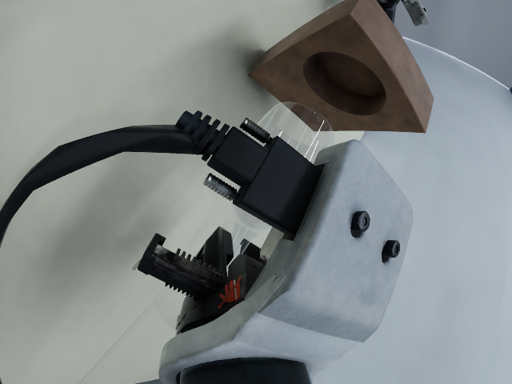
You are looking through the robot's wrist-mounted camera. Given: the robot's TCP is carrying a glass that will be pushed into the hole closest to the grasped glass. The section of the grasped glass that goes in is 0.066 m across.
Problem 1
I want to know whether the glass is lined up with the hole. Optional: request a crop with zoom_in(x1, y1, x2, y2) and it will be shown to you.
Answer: zoom_in(120, 0, 410, 290)
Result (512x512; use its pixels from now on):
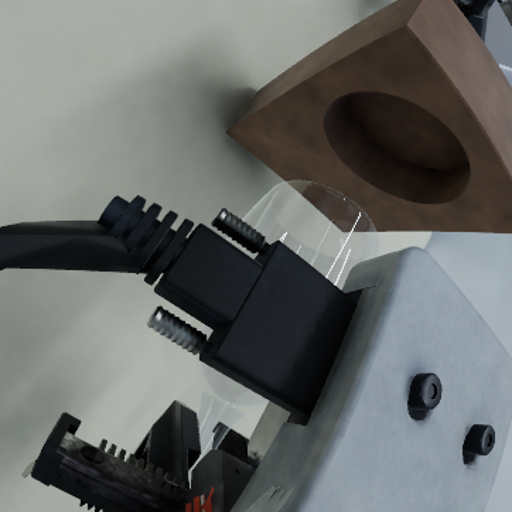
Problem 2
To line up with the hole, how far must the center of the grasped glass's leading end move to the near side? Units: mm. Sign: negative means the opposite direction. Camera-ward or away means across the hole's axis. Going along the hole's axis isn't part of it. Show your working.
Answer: Leading end at [322, 223], hole at [394, 153]
Gap along the axis ≈ 34.3 mm
Pushed straight in, it lands at [351, 171]
Its miss has a component of 36.7 px to the far side
Scale that way ≈ 1.13 px/mm
Offset = 36.7 / 1.13 = 32.5 mm
=> 32.5
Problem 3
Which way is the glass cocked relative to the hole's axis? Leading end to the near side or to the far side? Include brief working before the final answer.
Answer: If it were straight, the glass would be seen about 67° from end-on
It's seen about 57° from end-on
Its tail end leans 67 - 57 = 10° to the near side, so its leading end points to the far side
=> Far side
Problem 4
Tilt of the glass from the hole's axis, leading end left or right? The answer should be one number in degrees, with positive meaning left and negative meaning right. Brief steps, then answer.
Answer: Leading end at [322, 223]
50 mm back along its center line: [275, 309]
If it were straight, that would be at [270, 311]
The difference has a component of 3.2 px right
At about 2.25 px/mm, that's 3.2 / 2.25 = 1.4 mm
Its tail end leans asin(1.4 / 50) = 2° that way, so its leading end points left
=> 2
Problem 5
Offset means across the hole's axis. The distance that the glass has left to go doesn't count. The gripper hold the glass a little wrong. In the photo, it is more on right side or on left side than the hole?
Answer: Left side
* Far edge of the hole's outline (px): [373, 186]
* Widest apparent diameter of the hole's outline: 160 px
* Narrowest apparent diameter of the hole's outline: 92 px
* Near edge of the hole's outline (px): [422, 107]
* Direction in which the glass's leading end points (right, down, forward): [0.48, -0.85, 0.21]
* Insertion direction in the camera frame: [0.51, -0.86, 0.03]
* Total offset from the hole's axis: 35.1 mm
